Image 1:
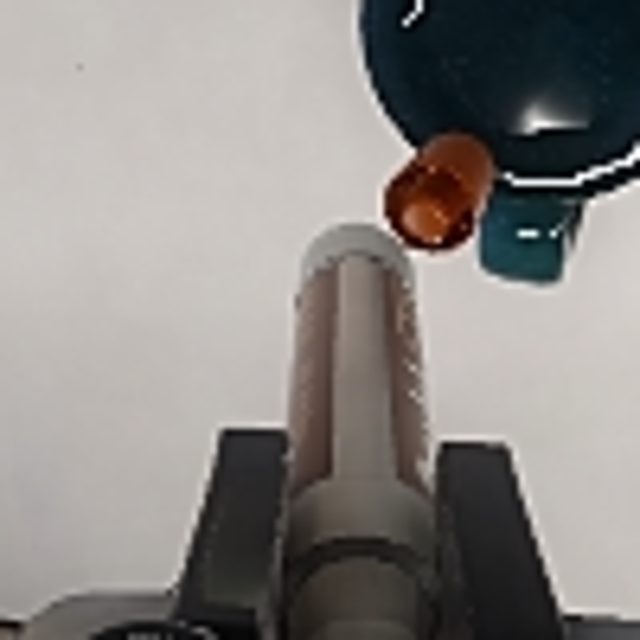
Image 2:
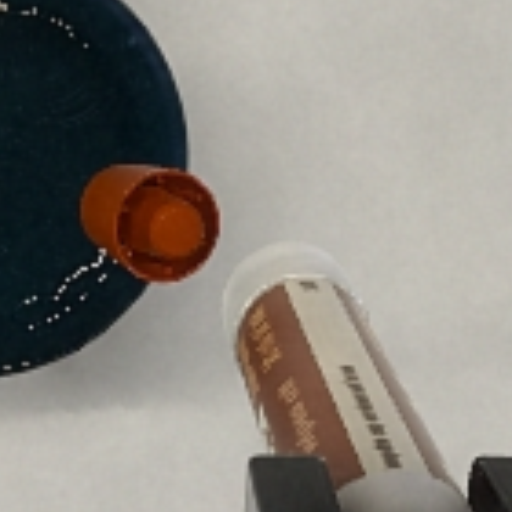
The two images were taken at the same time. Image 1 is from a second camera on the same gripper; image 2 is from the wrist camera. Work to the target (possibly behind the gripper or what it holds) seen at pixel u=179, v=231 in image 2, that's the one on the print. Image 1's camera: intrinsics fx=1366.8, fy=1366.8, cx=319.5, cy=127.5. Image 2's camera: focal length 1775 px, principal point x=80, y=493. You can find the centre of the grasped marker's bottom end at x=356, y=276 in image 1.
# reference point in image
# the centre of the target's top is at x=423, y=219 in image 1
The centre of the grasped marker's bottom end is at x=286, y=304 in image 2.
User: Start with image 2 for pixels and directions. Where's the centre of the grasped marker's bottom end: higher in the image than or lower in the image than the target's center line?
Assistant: lower

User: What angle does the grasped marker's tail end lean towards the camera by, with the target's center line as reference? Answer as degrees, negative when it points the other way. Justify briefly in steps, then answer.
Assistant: Leading end at x=286, y=304
50 mm back along its center line: x=342, y=436
If it were straight, that would be at x=469, y=382
The difference has a component of 84.5 px nearer to the camera
At about 7.78 px/mm, that's 84.5 / 7.78 = 10.9 mm
Its tail end leans asin(10.9 / 50) = 13° that way, so its leading end points further from the camera
Answer: 13

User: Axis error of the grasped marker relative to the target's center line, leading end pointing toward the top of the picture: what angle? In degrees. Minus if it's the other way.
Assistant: 12

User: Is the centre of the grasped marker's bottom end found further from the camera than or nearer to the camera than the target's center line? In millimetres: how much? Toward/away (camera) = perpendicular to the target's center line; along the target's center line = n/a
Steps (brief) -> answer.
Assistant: Image 2: leading end at x=286, y=304, target at x=179, y=231
Image 1: leading end at x=356, y=276, target at x=423, y=219
Let g be the gap along the axis, d the offset away from image 2's camera, and s the offset downward in image 2
s ≈ 3.9 mm
In image 2 it looks 17.3 mm out along the axis: 0.38 g + 0.93 d - 0.02 s = 17.3
In image 1 it looks 13.1 mm out along the axis: 0.44 g + 0.06 d - 0.9 s = 13.1
Solving: g = 37.3 mm, d = 3.5 mm
Answer: 3.5 mm further

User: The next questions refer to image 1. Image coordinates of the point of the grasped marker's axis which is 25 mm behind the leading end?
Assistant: x=356, y=337

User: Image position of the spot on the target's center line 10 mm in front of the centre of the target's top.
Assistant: x=409, y=241

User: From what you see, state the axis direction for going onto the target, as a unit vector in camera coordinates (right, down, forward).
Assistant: [0.31, -0.31, 0.90]

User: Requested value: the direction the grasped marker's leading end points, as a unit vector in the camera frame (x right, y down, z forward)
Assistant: [0.02, -0.22, 0.97]

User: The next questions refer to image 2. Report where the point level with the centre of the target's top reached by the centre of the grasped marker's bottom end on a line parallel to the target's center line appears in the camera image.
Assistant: x=189, y=263

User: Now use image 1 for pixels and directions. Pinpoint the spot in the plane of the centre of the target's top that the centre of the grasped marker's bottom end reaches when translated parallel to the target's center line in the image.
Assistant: x=415, y=192

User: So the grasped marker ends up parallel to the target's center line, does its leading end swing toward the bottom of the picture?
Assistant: no
